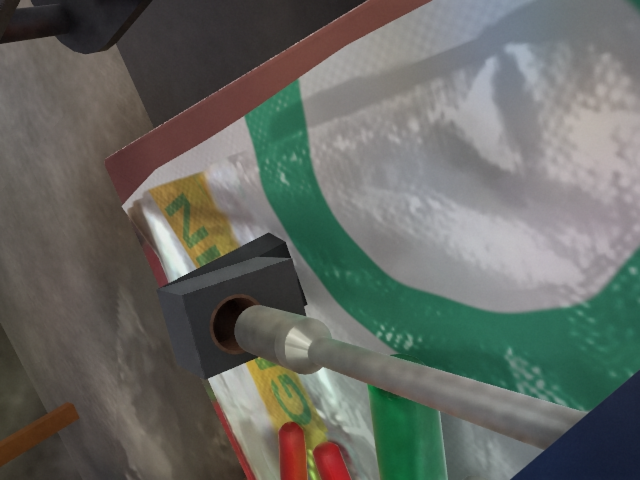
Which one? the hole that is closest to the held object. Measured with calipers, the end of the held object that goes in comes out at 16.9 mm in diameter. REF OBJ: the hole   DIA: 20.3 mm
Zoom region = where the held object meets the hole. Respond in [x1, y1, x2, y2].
[180, 230, 370, 420]
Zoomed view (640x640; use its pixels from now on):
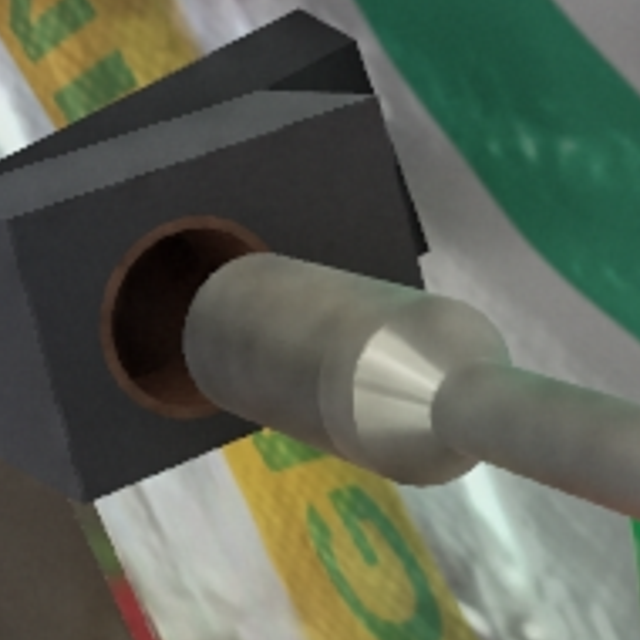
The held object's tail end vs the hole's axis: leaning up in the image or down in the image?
Down
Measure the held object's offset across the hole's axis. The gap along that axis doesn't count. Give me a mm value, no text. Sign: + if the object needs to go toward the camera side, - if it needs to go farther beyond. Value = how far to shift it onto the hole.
-2.9
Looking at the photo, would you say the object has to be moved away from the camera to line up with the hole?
Yes
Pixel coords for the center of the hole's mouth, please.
(196, 317)
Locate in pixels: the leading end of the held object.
(257, 333)
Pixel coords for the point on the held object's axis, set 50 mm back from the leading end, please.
(514, 424)
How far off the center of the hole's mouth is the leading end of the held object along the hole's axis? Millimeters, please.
21.8 mm
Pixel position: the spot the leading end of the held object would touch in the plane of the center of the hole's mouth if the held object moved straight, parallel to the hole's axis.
(174, 309)
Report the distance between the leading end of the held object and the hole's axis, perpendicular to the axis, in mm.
2.9 mm
